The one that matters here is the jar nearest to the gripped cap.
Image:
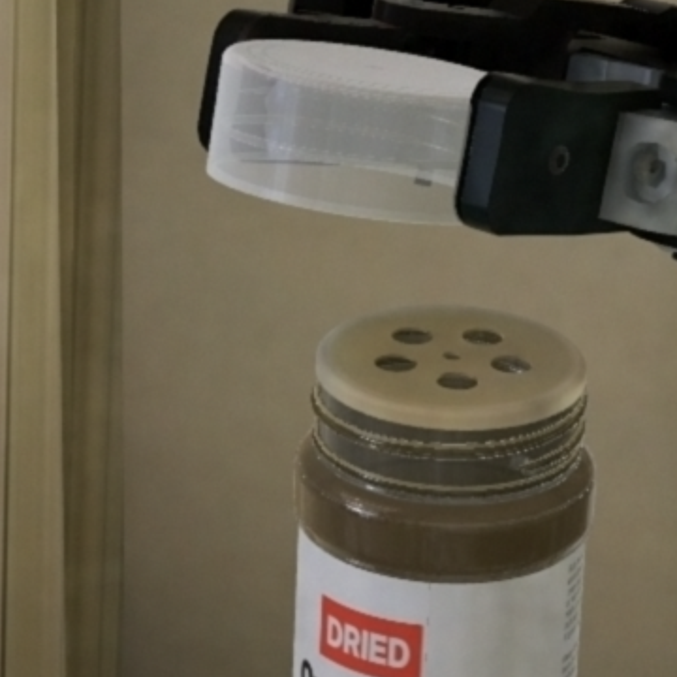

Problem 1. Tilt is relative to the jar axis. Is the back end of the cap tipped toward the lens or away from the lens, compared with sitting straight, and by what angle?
Away from the lens, 13°
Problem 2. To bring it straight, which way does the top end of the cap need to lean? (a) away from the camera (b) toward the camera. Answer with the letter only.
b
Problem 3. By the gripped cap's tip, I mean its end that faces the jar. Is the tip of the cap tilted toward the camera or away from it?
toward
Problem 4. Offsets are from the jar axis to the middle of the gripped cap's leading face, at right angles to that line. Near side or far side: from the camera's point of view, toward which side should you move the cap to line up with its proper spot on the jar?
Near side
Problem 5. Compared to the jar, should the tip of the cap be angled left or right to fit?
Right.
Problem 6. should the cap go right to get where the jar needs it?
yes
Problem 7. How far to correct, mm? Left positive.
-14.8 mm
